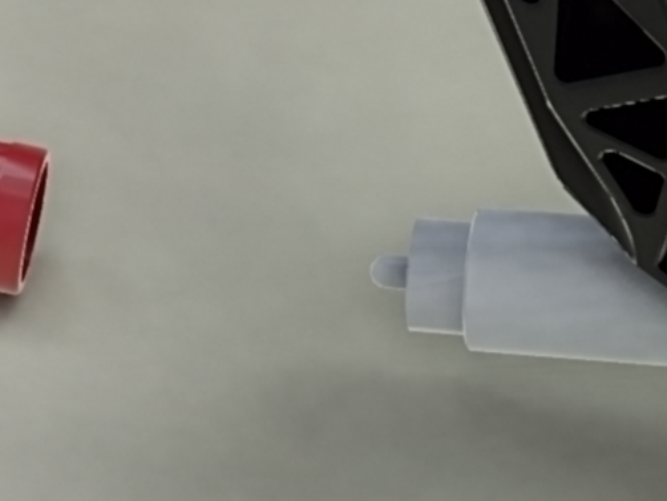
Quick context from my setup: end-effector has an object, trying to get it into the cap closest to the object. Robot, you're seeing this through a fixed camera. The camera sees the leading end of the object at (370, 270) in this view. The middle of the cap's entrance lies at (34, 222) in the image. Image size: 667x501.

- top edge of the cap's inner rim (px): (47, 160)
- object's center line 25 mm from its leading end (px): (616, 289)
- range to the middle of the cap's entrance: 67.2 cm
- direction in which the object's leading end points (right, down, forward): [-0.97, -0.07, 0.22]
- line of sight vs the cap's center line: 85.4°
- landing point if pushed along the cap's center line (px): (37, 200)
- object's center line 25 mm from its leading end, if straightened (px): (612, 321)
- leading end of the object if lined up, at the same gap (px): (366, 292)

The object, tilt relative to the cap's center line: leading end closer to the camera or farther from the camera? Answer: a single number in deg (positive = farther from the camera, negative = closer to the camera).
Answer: +6.3

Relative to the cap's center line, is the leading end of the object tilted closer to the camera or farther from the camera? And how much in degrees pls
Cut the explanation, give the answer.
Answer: farther, 6.3°

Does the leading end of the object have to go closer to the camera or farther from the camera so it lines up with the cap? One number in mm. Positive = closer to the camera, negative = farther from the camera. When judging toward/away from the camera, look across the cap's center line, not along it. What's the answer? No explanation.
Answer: -2
